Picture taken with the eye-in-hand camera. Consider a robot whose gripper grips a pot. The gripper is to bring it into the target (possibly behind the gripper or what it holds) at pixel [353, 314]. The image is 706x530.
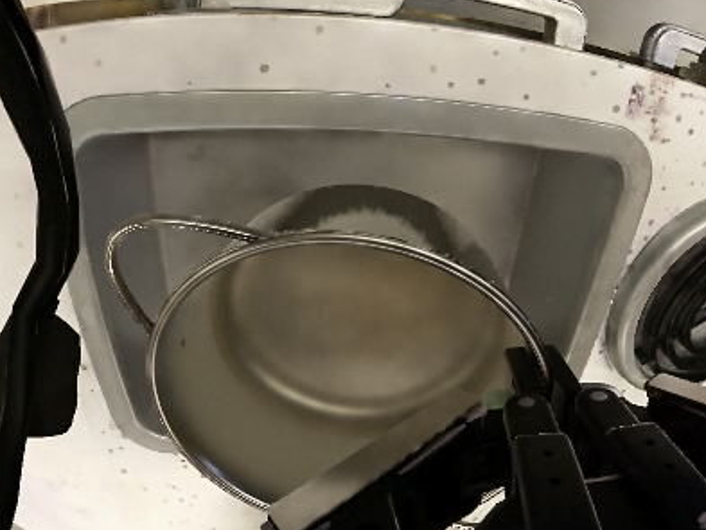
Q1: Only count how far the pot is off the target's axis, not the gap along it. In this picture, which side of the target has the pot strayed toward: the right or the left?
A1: It has strayed toward the right.

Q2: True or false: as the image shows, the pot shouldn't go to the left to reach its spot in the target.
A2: False

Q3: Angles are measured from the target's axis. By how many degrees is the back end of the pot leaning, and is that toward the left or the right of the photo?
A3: 10.4°, toward the left.

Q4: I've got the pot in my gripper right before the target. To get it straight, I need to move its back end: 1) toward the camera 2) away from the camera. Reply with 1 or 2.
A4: 2

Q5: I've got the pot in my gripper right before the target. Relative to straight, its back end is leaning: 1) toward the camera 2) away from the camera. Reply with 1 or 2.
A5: 1

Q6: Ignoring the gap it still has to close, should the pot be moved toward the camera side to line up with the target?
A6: No
